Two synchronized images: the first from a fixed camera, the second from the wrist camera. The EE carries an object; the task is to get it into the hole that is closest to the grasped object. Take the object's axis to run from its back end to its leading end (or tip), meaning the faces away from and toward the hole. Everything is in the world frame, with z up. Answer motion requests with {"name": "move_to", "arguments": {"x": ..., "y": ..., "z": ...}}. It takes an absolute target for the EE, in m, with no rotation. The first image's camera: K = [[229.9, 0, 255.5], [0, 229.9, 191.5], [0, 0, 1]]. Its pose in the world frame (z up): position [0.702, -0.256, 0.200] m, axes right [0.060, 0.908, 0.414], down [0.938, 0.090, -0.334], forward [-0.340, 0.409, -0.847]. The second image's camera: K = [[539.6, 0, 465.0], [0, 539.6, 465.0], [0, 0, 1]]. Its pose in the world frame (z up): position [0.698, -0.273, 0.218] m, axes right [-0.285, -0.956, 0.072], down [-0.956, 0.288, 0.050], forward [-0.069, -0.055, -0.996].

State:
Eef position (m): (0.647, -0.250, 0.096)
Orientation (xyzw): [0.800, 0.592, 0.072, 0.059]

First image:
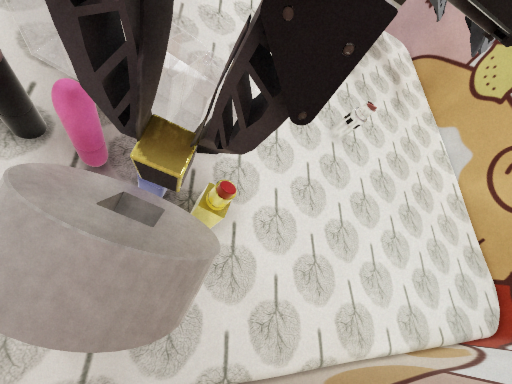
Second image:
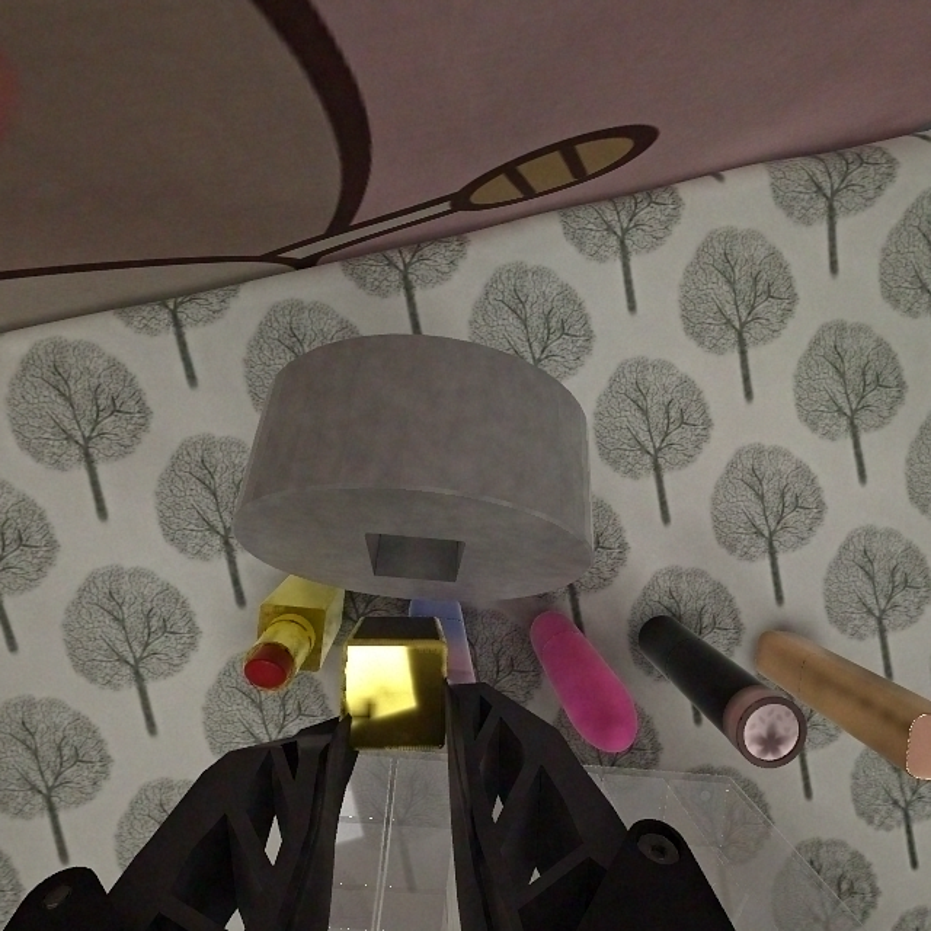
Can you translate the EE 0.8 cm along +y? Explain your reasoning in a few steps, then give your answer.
Now at (0.647, -0.250, 0.096)
Move by (0.000, 0.008, 0.000)
x: 0.647 + 0.000 = 0.647
y: -0.250 + 0.008 = -0.242
z: 0.096 + 0.000 = 0.096
=> {"name": "move_to", "arguments": {"x": 0.647, "y": -0.242, "z": 0.096}}
